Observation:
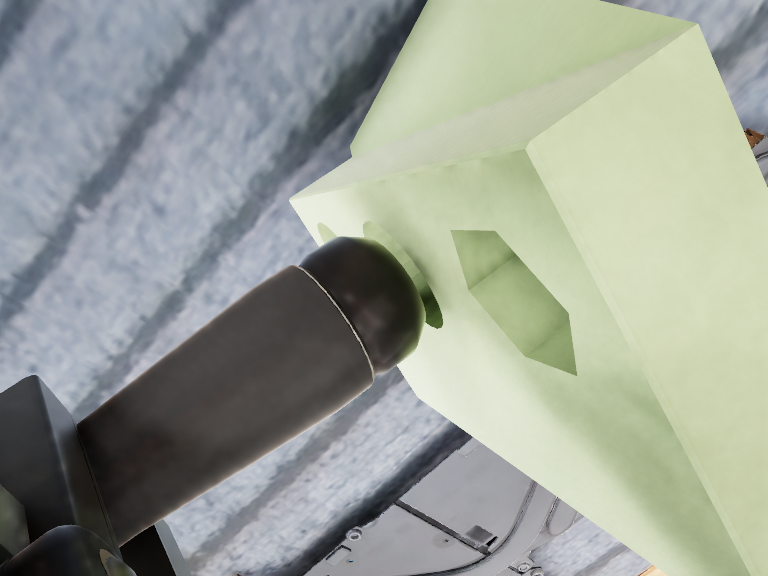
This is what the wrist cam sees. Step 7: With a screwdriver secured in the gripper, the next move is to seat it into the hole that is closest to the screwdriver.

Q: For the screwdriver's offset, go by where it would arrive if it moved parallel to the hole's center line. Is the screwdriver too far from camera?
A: No
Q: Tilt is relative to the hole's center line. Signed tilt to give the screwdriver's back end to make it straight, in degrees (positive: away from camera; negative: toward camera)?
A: +7°
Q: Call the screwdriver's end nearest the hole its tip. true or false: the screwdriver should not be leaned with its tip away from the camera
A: true
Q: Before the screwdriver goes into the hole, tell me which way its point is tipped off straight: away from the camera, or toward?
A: Away
